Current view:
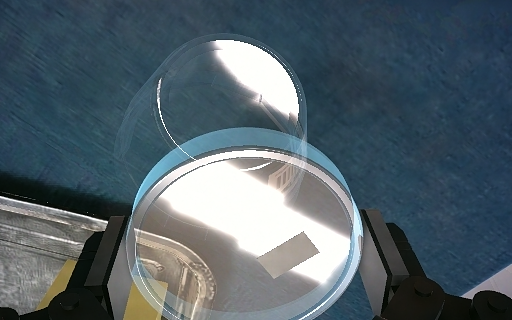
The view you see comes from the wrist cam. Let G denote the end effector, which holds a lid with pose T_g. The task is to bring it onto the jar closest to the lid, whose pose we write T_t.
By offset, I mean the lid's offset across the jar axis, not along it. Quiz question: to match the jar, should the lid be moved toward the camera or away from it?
Toward it

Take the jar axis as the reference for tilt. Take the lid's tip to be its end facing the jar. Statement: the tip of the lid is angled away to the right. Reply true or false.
false

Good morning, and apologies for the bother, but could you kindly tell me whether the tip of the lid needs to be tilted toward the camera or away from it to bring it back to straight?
Toward

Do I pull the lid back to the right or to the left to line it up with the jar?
left

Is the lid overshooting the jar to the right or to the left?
right
